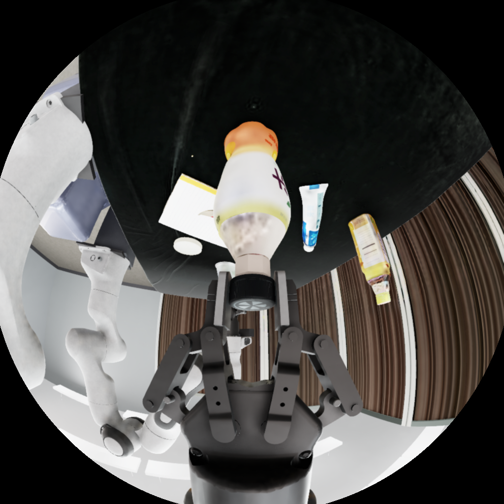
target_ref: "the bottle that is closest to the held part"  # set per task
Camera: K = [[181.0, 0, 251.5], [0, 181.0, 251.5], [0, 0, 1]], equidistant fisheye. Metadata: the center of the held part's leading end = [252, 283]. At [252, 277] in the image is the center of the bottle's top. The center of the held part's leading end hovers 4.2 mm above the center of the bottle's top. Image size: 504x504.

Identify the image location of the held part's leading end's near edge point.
[252, 273]
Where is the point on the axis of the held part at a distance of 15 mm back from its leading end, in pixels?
[252, 304]
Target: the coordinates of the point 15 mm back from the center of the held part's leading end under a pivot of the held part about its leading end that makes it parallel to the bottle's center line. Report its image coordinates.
[252, 304]
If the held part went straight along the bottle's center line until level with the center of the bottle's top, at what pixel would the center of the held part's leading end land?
[252, 278]
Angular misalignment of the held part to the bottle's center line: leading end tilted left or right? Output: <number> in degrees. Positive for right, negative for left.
0
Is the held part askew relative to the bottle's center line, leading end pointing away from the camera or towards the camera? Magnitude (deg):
away, 6 deg
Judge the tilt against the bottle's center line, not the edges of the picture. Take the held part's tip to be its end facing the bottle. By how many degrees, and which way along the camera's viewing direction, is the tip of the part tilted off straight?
6° away from the camera
